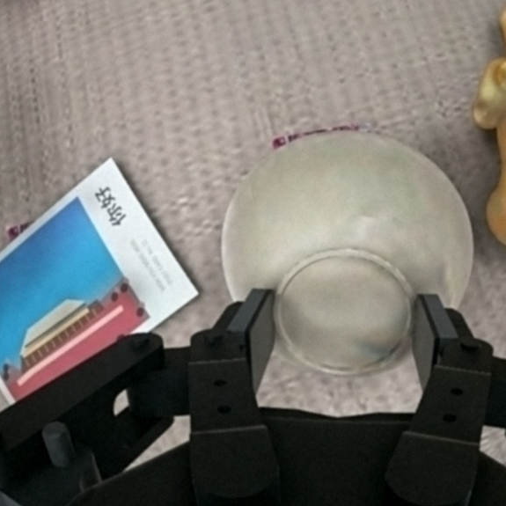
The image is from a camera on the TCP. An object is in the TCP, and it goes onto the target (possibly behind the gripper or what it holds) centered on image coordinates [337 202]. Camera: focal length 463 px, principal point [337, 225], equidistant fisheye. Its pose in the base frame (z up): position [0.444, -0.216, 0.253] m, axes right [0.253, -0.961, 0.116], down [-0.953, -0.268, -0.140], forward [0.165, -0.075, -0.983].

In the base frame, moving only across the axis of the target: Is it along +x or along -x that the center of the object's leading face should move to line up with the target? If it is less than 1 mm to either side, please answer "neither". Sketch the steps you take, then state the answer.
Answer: Move right ≈ 0.7 mm, along [0.25, -0.97, 0.00]
Move toward the bottom of the picture ≈ -32.9 mm, along [-0.97, -0.25, 0.00]
x: 0.7 × 0.25 + -32.9 × -0.97 = 32.1 mm
=> +x

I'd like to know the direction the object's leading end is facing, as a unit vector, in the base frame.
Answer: [0.44, -0.03, -0.90]

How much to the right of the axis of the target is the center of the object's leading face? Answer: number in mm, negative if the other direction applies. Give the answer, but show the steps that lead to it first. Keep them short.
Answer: Leading end at [347, 255], target at [337, 202]
Gap along the axis ≈ 42.5 mm
Pushed straight on, it lands at [336, 261]
Its miss has a component of 1.2 px left
Scale that way ≈ 1.8 px/mm
Offset = 1.2 / 1.8 = 0.7 mm
=> -0.7

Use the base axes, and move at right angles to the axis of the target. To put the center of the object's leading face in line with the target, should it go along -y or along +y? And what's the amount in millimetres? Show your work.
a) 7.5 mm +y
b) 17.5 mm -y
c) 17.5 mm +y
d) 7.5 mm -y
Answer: Move right ≈ 0.7 mm, along [0.25, -0.97, 0.00]
Move toward the bottom of the picture ≈ -32.9 mm, along [-0.97, -0.25, 0.00]
y: 0.7 × -0.97 + -32.9 × -0.25 = 7.5 mm
=> a

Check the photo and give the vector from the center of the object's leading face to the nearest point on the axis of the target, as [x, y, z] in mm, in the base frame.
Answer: [32.0, 7.7, 0.0]

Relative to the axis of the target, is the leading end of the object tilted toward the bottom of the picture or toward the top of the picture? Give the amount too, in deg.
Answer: Up, 25°

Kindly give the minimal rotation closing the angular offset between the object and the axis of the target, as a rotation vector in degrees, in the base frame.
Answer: [2, 26, 0]

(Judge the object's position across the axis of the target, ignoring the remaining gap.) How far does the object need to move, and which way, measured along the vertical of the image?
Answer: 32.9 mm toward the top

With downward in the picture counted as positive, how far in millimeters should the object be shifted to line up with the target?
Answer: -32.9 mm

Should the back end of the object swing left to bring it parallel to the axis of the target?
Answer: No

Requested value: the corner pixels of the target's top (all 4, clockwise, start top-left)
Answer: [270, 138], [370, 121], [405, 268], [301, 291]

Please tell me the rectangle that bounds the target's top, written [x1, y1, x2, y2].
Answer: [270, 121, 405, 291]

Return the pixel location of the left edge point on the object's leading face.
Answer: [221, 247]

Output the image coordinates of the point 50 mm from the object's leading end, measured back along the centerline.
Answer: [344, 304]

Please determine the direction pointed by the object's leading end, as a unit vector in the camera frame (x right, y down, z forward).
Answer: [0.04, -0.29, 0.96]

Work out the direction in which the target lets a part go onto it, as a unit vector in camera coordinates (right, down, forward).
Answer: [-0.12, 0.14, 0.98]

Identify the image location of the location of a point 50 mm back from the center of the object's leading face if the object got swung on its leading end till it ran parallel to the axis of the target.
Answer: [366, 245]

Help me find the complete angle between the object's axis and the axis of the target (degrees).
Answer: 26°
